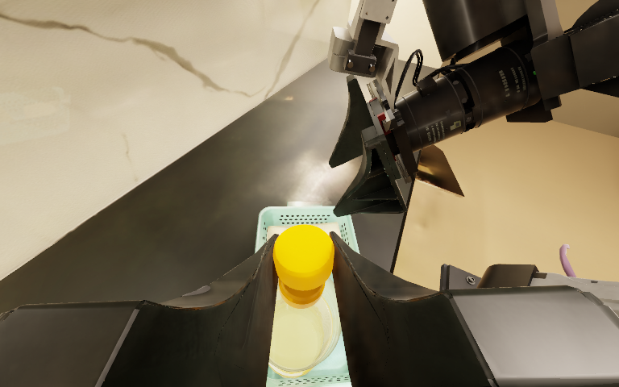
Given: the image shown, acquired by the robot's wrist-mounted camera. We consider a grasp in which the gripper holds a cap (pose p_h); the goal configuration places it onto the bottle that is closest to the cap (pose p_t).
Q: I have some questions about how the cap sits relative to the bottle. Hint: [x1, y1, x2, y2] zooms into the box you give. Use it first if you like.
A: [240, 210, 350, 320]
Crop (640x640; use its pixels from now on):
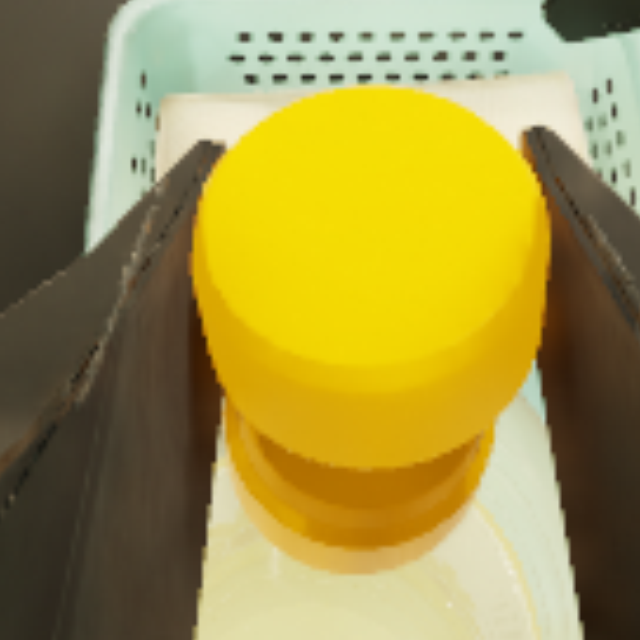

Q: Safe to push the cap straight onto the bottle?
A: Not yet. Swing the cap's top 7° right and 6° closer to the camera, pivoting on its lower end. Then push it straight on.

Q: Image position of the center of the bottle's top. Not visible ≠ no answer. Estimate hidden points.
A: (364, 379)

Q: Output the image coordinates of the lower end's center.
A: (374, 307)

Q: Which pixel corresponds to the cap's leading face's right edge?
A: (542, 322)

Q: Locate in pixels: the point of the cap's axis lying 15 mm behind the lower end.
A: (369, 217)

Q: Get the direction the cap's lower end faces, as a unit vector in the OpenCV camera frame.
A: [0.02, 0.75, 0.66]

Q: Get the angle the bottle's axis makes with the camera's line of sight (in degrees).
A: 22°

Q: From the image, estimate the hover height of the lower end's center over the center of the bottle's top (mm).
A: 19 mm

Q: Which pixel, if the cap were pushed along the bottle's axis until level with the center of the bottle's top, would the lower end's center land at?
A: (363, 381)
